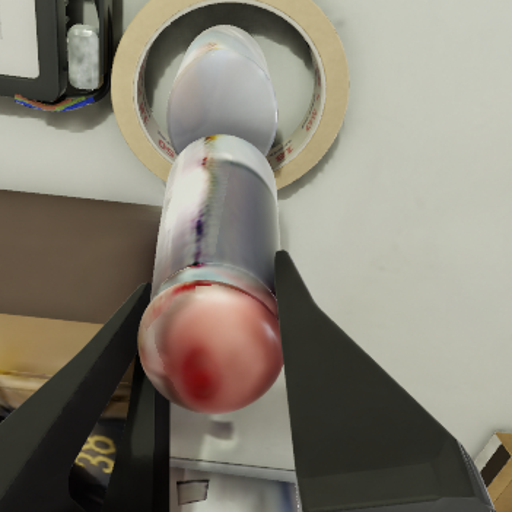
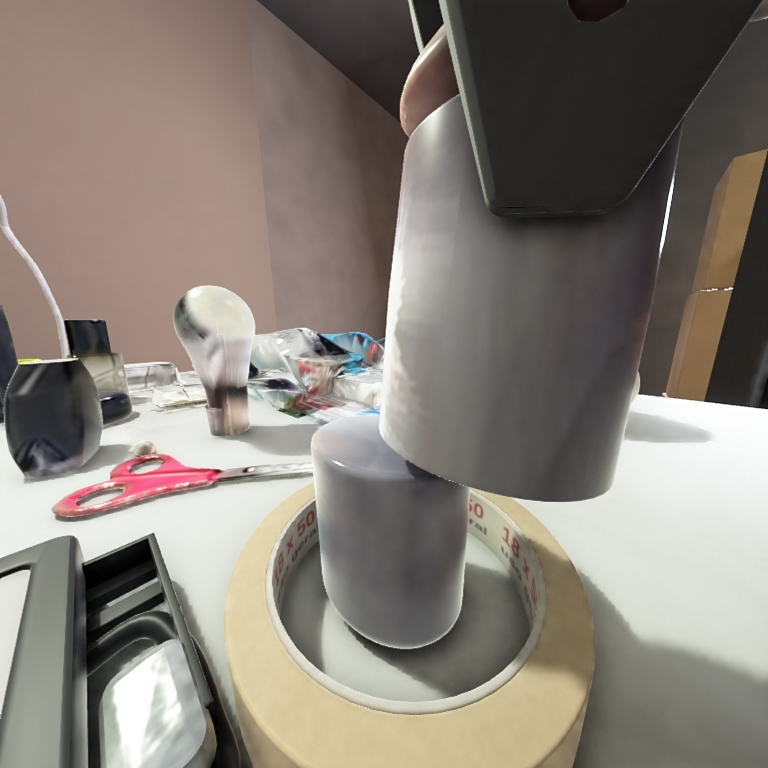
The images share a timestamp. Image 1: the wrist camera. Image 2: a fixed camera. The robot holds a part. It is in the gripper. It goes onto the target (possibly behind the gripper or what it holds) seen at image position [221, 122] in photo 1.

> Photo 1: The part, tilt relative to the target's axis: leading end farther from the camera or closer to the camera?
closer
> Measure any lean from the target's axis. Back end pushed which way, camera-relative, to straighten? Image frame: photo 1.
Toward the camera.
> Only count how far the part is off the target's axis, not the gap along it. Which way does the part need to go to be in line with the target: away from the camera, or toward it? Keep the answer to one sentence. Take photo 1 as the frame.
It needs to go toward the camera.
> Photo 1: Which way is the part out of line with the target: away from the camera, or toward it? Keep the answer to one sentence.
It is out of line away from the camera.
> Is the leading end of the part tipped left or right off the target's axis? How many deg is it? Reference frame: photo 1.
0 deg
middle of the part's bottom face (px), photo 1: (221, 194)
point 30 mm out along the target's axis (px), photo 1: (219, 161)
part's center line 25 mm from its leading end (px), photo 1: (219, 240)
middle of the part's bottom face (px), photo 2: (477, 439)
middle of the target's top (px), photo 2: (386, 437)
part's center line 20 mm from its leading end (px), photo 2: (489, 355)
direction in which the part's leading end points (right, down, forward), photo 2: [-0.04, 0.96, 0.26]
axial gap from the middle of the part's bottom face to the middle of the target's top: 5.7 mm
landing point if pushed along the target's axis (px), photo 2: (476, 462)
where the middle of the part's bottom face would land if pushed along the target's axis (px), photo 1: (221, 187)
